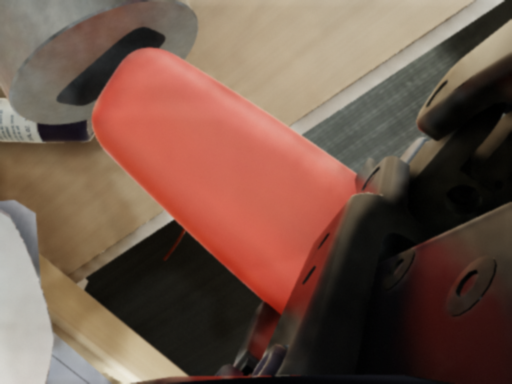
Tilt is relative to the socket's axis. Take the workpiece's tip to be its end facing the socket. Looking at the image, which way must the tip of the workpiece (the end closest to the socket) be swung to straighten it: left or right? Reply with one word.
right
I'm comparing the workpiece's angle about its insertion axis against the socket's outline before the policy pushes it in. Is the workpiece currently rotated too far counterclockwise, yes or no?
No.
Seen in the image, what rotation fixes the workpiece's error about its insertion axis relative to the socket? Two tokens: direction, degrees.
anticlockwise 6.0
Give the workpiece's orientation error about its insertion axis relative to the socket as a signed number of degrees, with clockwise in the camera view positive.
6.0°
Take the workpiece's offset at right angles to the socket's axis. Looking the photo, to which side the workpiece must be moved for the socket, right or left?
Right
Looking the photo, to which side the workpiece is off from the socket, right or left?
Left
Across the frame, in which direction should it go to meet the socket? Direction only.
right
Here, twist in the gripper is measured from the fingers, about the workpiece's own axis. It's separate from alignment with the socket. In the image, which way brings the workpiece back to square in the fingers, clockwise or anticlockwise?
anticlockwise
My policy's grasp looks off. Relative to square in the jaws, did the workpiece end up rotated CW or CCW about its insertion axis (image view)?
CW
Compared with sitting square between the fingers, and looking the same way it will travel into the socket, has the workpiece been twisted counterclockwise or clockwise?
clockwise
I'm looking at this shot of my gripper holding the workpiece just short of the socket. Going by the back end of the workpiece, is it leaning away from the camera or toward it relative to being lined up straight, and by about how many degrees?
Toward the camera, 9.1°
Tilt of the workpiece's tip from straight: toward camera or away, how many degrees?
Away, 9.1°
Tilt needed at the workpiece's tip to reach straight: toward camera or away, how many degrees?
Toward, 9.1°
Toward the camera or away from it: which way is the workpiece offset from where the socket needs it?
Toward
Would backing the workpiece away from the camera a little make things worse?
No
